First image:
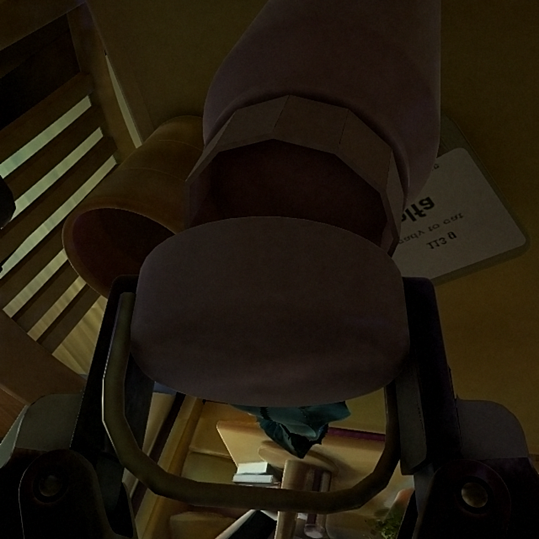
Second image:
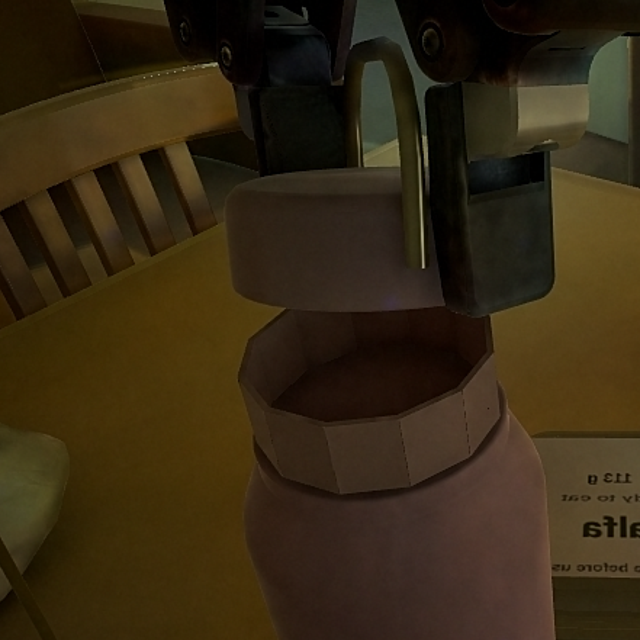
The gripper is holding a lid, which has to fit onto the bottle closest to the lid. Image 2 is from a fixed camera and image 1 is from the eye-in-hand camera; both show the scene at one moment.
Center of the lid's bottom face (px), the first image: [270, 291]
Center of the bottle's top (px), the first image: [285, 232]
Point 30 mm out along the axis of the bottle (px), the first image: [253, 329]
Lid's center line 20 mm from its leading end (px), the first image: [267, 375]
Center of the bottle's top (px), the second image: [368, 345]
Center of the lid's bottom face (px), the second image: [386, 277]
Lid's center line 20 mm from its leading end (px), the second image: [379, 177]
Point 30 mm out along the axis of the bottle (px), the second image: [343, 214]
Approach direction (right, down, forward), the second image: [0.05, 0.82, 0.57]
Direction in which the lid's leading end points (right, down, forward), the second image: [0.01, 0.96, 0.29]
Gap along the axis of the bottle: 13.7 mm
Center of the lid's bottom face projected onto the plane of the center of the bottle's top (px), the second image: [395, 332]
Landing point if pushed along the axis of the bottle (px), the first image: [283, 252]
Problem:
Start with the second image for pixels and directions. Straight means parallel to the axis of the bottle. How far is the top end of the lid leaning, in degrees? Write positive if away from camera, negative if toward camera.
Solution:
+17.2°
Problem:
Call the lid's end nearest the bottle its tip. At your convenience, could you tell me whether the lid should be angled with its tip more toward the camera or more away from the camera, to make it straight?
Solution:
Away
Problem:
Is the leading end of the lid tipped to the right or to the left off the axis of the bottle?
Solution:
Left
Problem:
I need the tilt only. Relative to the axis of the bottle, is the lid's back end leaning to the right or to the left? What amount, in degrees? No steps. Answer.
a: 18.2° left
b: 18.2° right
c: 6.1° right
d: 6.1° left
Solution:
c
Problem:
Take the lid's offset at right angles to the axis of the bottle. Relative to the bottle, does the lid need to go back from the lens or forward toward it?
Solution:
Forward toward the lens, 3.0 mm.
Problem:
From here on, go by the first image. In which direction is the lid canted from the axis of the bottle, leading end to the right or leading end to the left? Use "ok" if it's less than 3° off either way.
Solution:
Left
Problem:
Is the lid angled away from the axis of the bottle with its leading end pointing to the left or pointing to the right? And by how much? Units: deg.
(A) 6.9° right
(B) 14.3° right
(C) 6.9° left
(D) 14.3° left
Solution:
D
